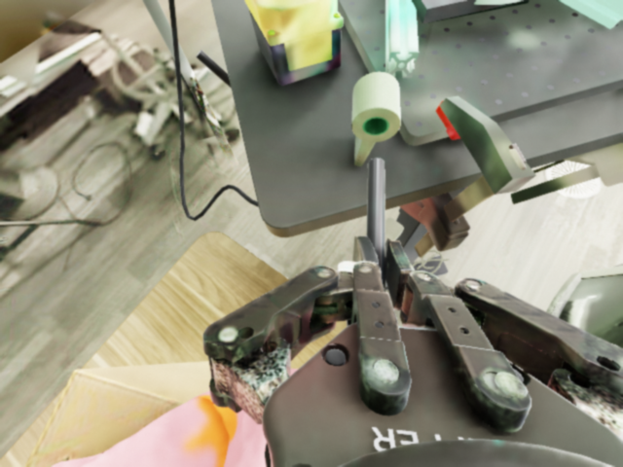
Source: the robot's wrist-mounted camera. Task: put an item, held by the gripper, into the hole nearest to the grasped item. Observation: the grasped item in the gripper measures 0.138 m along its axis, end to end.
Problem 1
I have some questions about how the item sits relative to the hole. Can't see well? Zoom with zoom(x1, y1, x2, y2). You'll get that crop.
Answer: zoom(330, 100, 460, 230)
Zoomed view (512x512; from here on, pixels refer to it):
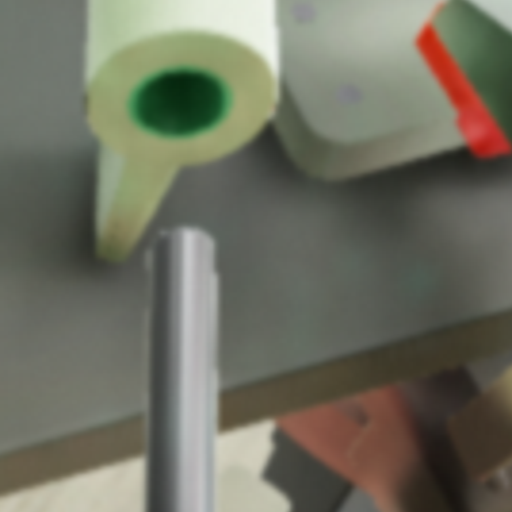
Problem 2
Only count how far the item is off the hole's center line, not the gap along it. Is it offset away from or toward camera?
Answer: Toward
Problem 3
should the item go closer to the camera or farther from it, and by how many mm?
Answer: farther from the camera, 3.3 mm
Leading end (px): [181, 243]
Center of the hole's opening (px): [179, 104]
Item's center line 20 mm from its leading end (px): [181, 342]
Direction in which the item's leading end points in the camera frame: [0.09, -0.91, 0.39]
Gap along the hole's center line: 33.8 mm
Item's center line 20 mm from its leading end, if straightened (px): [181, 343]
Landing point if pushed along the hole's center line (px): [181, 91]
